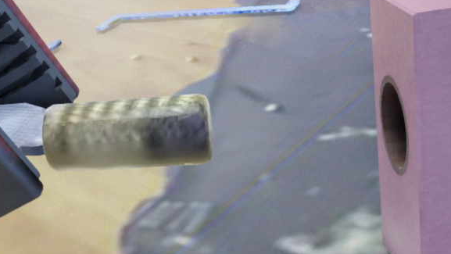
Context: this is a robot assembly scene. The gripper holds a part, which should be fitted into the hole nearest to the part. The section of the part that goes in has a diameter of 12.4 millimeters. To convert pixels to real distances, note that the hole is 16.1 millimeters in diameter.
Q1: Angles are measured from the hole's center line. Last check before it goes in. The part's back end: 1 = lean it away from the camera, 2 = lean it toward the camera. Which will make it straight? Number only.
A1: 2
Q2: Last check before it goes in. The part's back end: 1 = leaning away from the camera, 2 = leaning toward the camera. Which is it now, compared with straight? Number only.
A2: 1
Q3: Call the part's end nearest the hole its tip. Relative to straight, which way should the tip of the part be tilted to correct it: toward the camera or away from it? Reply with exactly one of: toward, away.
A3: away
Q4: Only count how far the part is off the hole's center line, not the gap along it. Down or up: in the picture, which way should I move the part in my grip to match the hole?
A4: down
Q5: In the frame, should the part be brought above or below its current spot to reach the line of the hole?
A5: Below
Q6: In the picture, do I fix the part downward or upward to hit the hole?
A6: Fix it downward in the picture.
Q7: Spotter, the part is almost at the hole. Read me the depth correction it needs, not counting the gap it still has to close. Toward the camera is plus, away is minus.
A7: -10 mm
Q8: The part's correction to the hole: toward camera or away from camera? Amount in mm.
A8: Away from camera, 10 mm.
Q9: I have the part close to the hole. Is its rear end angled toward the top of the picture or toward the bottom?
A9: Top
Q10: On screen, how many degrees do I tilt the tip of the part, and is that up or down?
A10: 4°, up
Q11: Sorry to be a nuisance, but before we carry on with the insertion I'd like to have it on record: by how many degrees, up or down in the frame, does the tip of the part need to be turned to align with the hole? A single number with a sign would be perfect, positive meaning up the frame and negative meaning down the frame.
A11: +4°
